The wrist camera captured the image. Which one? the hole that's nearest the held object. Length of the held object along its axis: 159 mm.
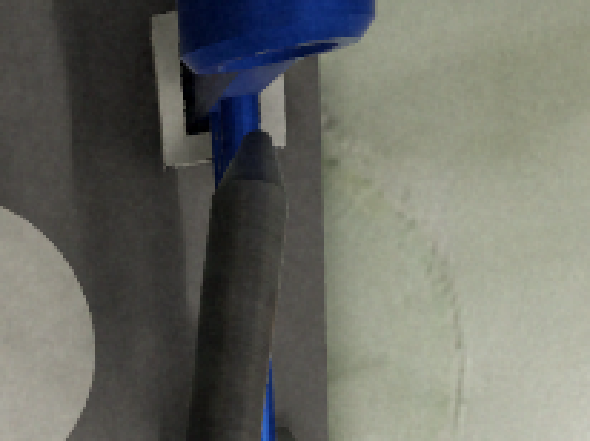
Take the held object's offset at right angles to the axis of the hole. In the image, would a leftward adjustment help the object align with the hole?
No
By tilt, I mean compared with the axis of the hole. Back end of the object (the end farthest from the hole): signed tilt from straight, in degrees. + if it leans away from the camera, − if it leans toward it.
-27°
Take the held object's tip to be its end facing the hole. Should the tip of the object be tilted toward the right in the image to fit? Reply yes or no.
no
